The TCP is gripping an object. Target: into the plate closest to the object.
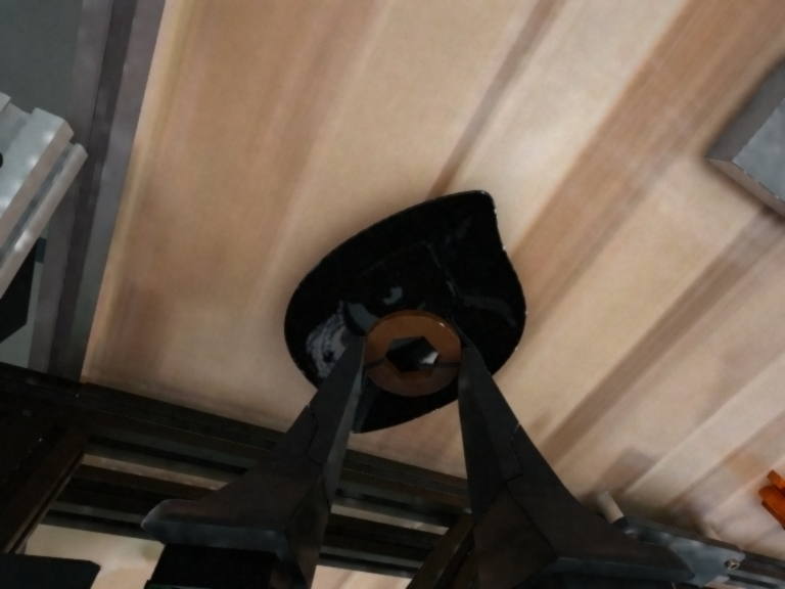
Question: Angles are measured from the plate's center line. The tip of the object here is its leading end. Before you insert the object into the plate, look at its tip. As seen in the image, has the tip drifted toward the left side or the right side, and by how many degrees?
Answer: The right side, 9 degrees
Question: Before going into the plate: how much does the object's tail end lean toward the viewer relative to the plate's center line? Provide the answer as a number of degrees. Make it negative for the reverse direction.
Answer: 2
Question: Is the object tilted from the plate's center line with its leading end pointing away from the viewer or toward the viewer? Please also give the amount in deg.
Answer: 2° away
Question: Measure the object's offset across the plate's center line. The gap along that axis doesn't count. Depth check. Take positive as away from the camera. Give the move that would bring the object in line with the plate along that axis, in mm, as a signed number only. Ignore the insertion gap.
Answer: -6.8
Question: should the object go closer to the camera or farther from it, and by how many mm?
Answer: closer to the camera, 6.8 mm
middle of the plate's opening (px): (409, 331)
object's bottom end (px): (411, 351)
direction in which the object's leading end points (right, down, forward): [0.05, -0.47, 0.88]
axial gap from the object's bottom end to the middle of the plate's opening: 3.4 mm
